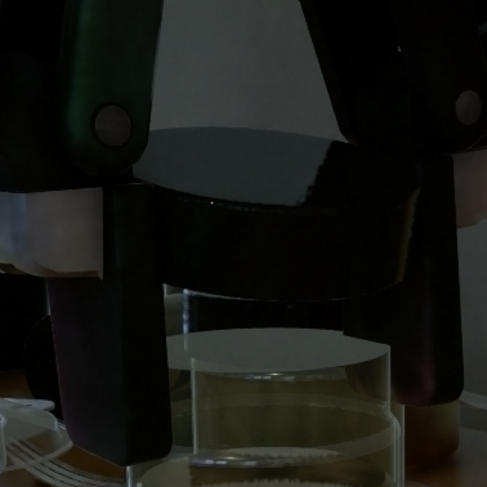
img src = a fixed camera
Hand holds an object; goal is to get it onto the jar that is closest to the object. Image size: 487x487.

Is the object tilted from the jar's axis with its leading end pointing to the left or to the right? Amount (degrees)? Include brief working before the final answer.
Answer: Leading end at (254, 249)
10 mm back along its center line: (260, 180)
If it were straight, that would be at (253, 178)
The difference has a component of 6.9 px to the right
At about 7.15 px/mm, that's 6.9 / 7.15 = 1.0 mm
Its back end leans asin(1.0 / 10) = 6° that way, so its leading end points to the left
Answer: Left, 6°
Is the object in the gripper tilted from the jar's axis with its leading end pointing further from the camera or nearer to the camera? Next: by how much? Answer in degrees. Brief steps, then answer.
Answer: If it were straight, the object would be seen about 85° from end-on
It's seen about 73° from end-on
Its back end leans 85 - 73 = 12° nearer to the camera, so its leading end points further from the camera
Answer: Further, 12°
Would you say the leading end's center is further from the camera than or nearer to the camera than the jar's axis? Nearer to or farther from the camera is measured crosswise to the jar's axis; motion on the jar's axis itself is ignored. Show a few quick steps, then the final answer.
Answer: Leading end at (254, 249), jar at (260, 347)
Gap along the axis ≈ 15.6 mm
Pushed straight on, it lands at (256, 358)
Its miss has a component of 11.0 px nearer to the camera
Scale that way ≈ 1.11 px/mm
Offset = 11.0 / 1.11 = 9.9 mm
Answer: Nearer
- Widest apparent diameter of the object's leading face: 313 px
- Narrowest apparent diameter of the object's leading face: 93 px
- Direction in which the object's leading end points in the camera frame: [-0.10, 0.90, 0.43]
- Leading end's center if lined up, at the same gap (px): (258, 243)
